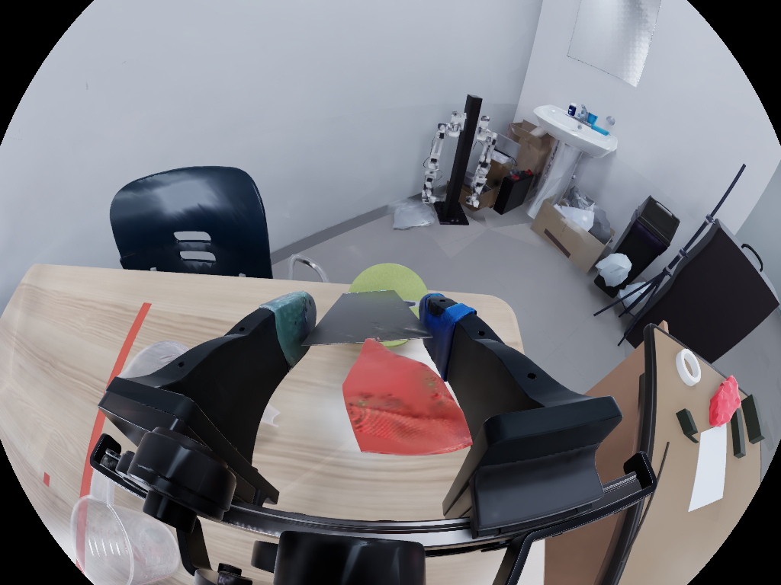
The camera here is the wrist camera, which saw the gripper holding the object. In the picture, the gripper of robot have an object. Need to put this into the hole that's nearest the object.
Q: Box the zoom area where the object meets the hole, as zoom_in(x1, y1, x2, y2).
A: zoom_in(280, 240, 440, 400)
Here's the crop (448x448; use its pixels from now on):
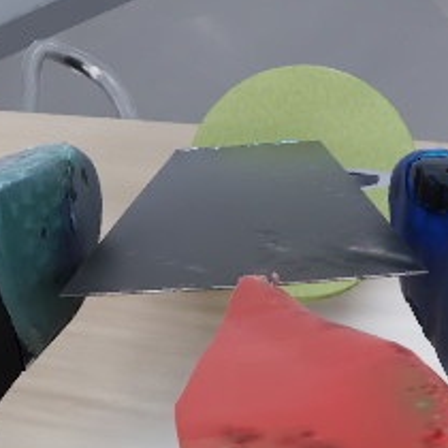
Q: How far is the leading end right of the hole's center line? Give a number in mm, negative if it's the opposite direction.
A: -18
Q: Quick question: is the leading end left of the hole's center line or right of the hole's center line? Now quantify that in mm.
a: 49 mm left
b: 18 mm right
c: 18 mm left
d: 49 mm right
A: c
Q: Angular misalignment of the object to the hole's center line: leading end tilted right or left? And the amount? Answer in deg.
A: left, 1°
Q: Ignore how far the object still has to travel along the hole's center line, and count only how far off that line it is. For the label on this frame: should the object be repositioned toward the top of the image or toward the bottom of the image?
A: Bottom
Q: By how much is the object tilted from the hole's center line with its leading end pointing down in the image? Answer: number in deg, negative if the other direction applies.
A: -1
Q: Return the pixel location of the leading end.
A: (247, 145)
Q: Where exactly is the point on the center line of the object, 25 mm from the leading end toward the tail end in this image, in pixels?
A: (249, 155)
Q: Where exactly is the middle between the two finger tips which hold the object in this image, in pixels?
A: (247, 151)
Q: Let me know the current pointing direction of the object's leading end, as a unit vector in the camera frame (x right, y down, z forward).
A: [-0.09, -0.10, 0.99]
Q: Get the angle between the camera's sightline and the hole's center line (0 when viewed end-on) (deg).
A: 9°
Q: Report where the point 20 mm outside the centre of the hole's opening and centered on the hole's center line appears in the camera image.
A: (307, 192)
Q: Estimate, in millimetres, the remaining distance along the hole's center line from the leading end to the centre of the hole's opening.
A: Hard to tell from nearly end-on: probably 2 to 29 mm. A look from the side would settle it.
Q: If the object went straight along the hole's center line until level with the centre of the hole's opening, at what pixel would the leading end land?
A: (247, 141)
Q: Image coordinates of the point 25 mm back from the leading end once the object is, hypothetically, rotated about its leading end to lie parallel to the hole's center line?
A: (247, 153)
